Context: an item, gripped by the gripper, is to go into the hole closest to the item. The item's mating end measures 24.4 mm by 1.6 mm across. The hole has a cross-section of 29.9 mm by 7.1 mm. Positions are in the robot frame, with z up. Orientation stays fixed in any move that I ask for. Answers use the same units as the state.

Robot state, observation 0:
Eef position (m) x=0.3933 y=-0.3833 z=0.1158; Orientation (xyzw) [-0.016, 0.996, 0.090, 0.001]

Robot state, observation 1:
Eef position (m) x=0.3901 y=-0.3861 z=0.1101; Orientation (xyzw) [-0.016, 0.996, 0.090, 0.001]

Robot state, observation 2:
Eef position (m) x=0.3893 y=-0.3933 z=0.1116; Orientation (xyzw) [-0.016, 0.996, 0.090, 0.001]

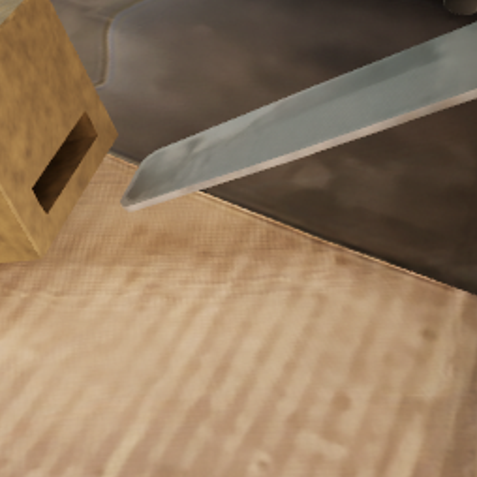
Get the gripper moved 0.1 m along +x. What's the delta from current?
x=0.1000 y=0.0000 z=0.0000

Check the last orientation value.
[-0.016, 0.996, 0.090, 0.001]
